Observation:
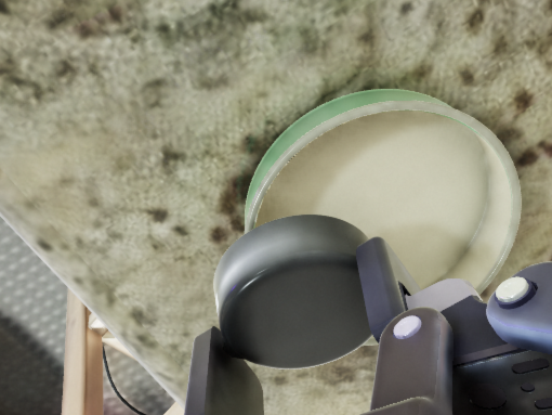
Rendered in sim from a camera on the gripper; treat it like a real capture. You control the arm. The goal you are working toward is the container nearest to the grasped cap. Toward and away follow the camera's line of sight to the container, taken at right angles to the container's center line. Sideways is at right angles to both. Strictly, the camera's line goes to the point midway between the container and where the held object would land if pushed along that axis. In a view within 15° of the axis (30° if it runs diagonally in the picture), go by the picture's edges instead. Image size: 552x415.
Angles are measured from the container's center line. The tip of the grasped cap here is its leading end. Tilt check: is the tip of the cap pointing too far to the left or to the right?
right
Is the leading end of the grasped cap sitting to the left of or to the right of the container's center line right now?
Left
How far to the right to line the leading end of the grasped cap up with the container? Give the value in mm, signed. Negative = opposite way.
24.5
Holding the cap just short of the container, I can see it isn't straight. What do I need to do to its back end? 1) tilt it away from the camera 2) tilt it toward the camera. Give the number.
2
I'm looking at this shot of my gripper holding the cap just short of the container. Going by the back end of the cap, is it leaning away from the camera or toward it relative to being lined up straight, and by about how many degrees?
Away from the camera, 10.7°
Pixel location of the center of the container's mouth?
(384, 236)
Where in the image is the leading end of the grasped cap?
(295, 275)
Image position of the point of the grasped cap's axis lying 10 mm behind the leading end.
(303, 305)
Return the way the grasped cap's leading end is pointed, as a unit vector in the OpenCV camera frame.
[-0.13, -0.67, 0.73]
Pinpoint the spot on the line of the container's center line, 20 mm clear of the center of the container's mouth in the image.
(409, 280)
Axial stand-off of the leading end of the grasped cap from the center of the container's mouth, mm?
12.5 mm
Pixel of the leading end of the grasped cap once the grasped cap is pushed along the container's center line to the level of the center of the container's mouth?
(286, 247)
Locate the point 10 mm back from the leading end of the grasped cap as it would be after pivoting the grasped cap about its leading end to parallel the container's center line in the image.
(303, 299)
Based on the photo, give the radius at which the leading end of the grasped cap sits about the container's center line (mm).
26.3 mm
